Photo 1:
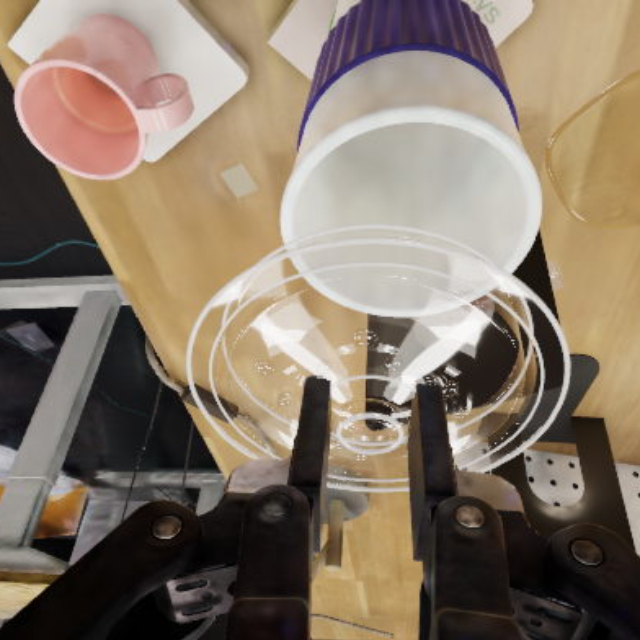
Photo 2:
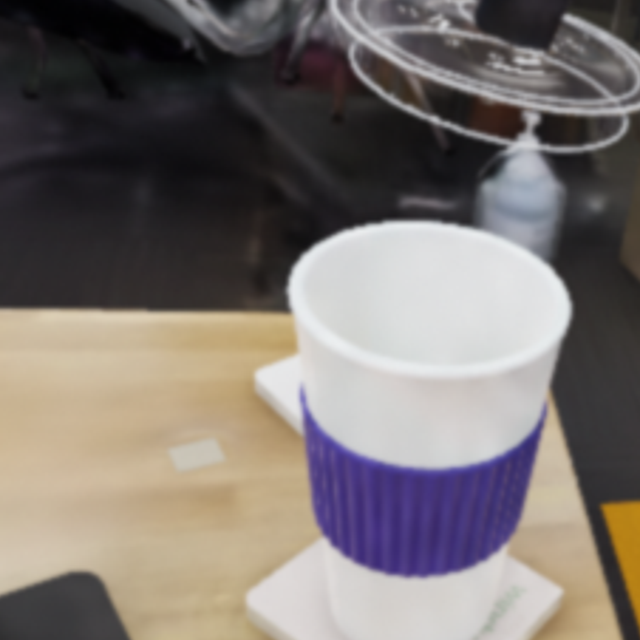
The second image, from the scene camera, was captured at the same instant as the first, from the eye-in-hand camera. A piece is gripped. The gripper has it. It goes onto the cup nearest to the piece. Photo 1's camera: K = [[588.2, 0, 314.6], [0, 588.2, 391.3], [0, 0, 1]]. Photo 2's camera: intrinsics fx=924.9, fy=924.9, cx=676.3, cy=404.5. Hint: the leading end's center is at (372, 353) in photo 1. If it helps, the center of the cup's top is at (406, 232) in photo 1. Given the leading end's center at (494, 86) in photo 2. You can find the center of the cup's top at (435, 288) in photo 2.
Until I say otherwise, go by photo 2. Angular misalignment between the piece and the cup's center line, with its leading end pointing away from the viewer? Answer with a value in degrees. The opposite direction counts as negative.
-1.1

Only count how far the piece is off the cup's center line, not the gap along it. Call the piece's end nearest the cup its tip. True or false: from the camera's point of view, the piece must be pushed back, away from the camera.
False

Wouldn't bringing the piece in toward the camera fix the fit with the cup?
Yes

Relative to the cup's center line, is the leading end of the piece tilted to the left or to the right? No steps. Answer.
Left

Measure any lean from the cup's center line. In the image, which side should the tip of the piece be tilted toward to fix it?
Right

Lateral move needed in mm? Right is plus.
-13 mm

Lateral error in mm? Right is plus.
13 mm

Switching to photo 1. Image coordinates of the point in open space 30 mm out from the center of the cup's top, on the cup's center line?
(408, 294)

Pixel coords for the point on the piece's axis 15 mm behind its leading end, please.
(371, 396)

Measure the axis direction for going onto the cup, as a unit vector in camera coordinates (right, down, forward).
[0.07, -0.82, 0.57]

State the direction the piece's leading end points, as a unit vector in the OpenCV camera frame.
[0.09, -0.76, 0.64]

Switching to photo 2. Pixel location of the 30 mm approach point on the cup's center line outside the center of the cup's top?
(441, 207)

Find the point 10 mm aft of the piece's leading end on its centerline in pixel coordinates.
(500, 54)

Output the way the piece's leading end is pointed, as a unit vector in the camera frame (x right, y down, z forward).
[-0.30, 0.77, 0.57]

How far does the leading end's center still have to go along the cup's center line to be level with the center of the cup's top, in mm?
66 mm

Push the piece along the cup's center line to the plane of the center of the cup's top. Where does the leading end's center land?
(475, 273)

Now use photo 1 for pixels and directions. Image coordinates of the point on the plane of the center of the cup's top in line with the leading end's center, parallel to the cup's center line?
(376, 199)
